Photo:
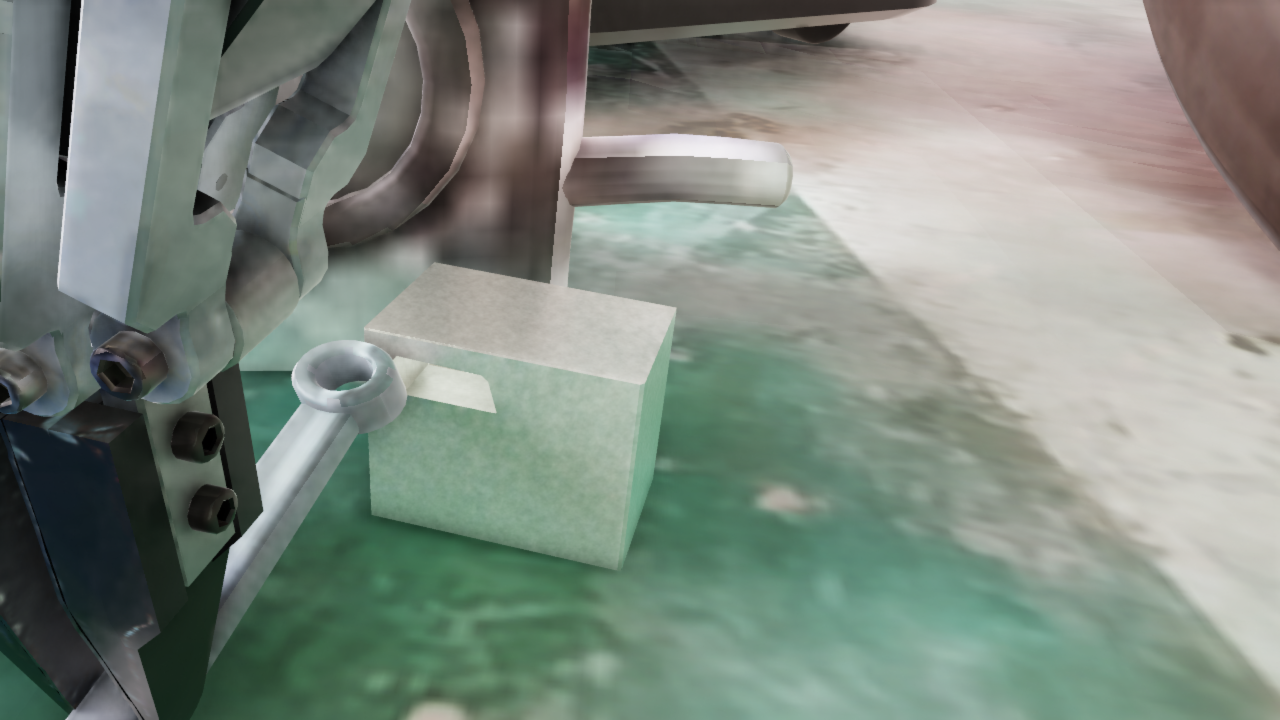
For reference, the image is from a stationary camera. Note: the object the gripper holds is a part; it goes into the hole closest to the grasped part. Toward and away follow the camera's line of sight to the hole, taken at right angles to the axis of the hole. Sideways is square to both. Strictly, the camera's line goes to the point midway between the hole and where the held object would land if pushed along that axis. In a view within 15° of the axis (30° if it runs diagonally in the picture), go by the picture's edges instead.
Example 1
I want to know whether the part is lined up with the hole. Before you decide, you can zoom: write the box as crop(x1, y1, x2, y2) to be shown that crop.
crop(190, 190, 590, 590)
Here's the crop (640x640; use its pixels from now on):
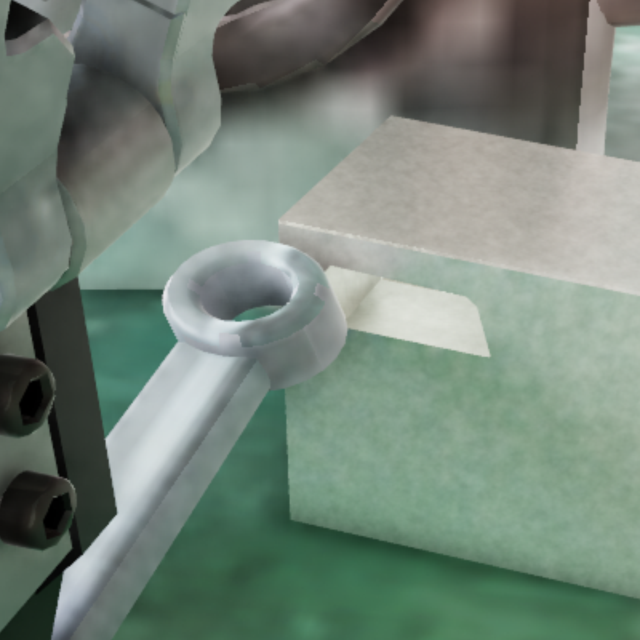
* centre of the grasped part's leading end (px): [288, 260]
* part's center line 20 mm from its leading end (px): [208, 373]
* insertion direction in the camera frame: [0.21, -0.46, 0.87]
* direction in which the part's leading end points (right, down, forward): [0.23, -0.63, 0.74]
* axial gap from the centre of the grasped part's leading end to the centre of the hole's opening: 2 mm
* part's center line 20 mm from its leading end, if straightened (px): [204, 342]
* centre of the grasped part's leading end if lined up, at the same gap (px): [400, 319]
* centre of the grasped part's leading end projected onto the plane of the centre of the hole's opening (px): [296, 252]
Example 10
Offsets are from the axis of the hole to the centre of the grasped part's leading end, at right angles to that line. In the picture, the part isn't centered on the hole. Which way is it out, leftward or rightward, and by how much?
Leftward, 15 mm
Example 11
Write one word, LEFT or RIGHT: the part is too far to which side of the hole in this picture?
LEFT
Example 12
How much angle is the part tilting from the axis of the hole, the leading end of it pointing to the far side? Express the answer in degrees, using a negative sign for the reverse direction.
-10
